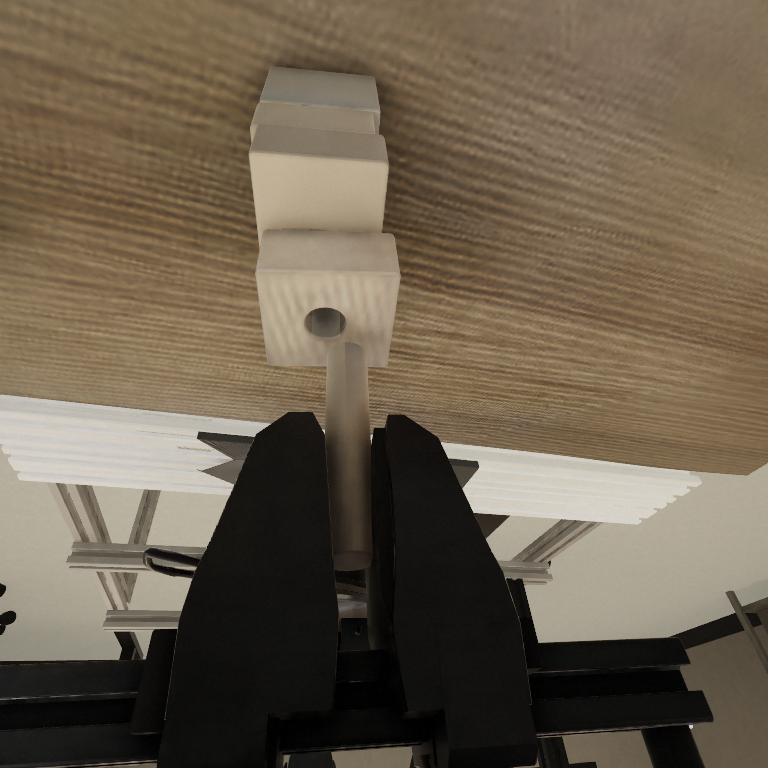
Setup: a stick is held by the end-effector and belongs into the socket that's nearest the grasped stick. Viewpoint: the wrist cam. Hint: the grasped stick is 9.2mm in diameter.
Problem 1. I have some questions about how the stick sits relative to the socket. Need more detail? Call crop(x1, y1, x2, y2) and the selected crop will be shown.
crop(250, 260, 510, 520)
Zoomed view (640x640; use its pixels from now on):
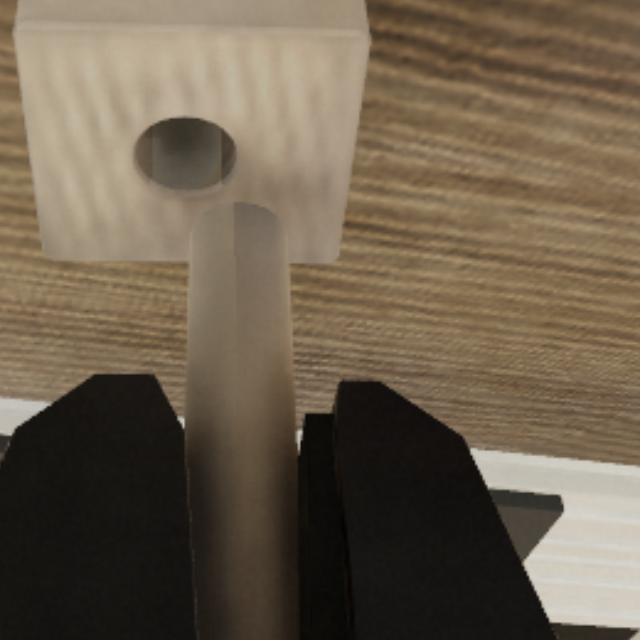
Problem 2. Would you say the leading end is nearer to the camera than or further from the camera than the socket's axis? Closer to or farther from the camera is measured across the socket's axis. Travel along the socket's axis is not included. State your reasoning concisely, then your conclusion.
Leading end at (238, 235), socket at (186, 160)
Gap along the axis ≈ 5.1 mm
Pushed straight in, it lands at (238, 197)
Its miss has a component of 36.6 px further from the camera
Scale that way ≈ 7.73 px/mm
Offset = 36.6 / 7.73 = 4.7 mm
=> Further
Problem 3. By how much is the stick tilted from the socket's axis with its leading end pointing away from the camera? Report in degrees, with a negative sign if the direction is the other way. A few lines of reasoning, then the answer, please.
Leading end at (238, 235)
30 mm back along its center line: (241, 513)
If it were straight, that would be at (243, 511)
The difference has a component of 2.2 px further from the camera
At about 6.75 px/mm, that's 2.2 / 6.75 = 0.3 mm
Its rear end leans asin(0.3 / 30) = 1° that way, so its leading end points nearer to the camera
=> -1
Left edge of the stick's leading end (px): (189, 234)
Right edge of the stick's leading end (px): (287, 235)
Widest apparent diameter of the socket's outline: 104 px
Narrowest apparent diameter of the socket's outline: 77 px
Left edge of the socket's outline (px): (134, 159)
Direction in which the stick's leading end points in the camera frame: [-0.06, -0.76, 0.65]
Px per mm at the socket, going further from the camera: 8.0
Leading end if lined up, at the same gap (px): (185, 198)
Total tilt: 1 degree
